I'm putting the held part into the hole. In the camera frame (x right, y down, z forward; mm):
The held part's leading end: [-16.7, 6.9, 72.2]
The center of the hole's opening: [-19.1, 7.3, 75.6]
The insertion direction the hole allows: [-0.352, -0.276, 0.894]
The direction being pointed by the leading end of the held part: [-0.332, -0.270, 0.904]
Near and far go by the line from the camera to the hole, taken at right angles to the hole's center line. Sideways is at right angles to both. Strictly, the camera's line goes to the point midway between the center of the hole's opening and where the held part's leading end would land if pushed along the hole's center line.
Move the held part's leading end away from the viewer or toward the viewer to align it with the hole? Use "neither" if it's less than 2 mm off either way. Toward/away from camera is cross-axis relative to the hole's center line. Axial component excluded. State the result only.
neither
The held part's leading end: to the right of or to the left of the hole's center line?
Right
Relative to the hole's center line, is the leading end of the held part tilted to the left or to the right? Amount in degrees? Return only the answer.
1 deg right
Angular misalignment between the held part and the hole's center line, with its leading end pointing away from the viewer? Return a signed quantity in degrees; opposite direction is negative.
1
